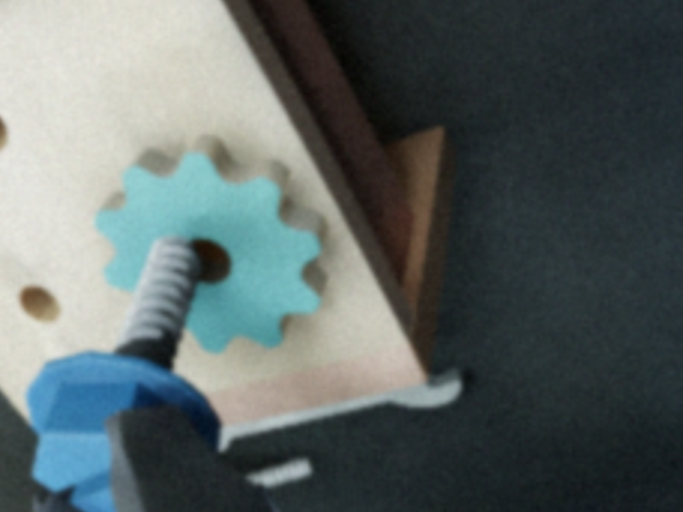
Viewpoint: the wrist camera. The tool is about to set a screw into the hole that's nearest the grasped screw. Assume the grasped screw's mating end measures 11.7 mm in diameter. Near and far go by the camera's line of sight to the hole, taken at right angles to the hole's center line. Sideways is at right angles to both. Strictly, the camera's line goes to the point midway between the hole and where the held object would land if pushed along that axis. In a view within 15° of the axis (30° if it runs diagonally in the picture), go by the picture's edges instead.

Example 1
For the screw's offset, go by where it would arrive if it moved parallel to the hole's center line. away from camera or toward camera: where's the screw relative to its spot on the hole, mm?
toward camera, 1.4 mm

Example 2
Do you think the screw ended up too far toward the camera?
Yes

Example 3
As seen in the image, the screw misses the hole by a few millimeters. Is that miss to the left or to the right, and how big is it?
To the left, 6.5 mm

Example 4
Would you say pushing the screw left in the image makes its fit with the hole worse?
Yes

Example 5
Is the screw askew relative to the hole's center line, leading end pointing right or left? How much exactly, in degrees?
Left, 8 degrees
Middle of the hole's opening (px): (205, 261)
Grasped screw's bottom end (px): (175, 253)
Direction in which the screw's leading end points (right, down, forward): [0.14, -0.70, 0.70]
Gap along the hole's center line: 4.3 mm
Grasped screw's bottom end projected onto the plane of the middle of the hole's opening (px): (181, 242)
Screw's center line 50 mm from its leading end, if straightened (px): (79, 419)
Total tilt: 8 degrees
